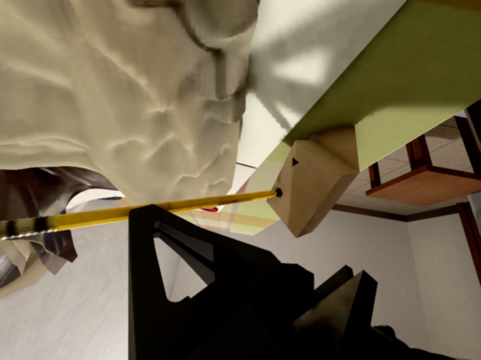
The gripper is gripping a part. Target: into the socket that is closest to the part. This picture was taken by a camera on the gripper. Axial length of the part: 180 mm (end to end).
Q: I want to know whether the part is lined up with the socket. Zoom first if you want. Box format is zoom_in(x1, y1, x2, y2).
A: zoom_in(230, 150, 330, 250)
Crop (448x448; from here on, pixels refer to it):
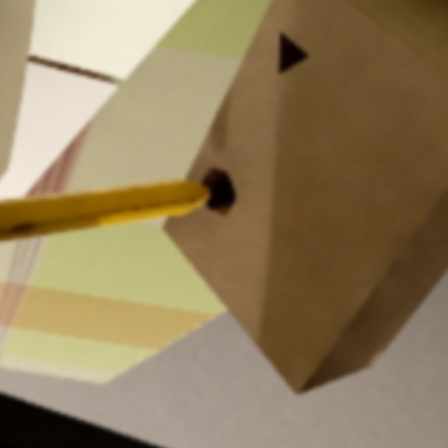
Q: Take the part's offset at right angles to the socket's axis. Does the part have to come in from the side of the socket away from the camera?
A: Yes
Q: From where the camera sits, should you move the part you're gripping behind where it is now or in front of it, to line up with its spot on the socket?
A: In front
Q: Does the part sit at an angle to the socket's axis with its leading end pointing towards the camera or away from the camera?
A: Away
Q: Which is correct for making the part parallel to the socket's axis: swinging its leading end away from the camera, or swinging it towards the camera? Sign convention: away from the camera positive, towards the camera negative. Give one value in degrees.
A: -8
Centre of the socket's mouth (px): [218, 191]
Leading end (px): [205, 192]
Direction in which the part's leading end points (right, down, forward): [0.76, -0.04, 0.65]
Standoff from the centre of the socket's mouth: 1.9 mm
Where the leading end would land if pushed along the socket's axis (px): [212, 191]
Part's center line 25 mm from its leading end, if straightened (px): [118, 209]
